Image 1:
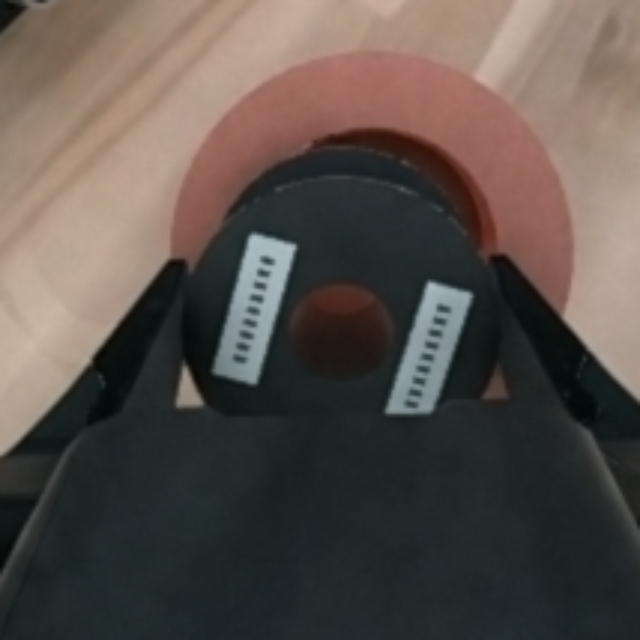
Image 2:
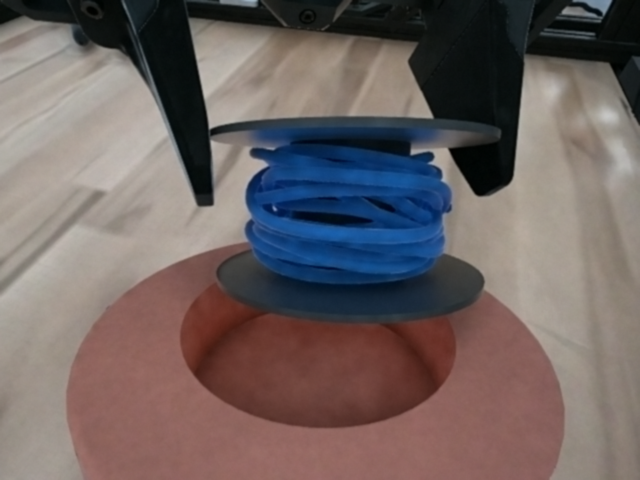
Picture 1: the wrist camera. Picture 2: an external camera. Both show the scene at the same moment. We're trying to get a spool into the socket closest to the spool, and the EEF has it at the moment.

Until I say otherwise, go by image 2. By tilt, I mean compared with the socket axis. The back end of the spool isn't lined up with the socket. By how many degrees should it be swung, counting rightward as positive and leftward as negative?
+3°

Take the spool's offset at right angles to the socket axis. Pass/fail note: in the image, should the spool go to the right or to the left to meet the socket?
To the left

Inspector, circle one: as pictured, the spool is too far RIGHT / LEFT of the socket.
Right

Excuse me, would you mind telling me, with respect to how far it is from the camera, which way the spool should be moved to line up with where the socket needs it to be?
Nearer the camera

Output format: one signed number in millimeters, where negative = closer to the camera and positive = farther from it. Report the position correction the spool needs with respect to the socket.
-6.9

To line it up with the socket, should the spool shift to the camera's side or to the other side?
the camera's side

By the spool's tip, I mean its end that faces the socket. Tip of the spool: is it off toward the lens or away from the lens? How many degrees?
Toward the lens, 11°

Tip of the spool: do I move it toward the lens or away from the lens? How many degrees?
Away from the lens, 11°
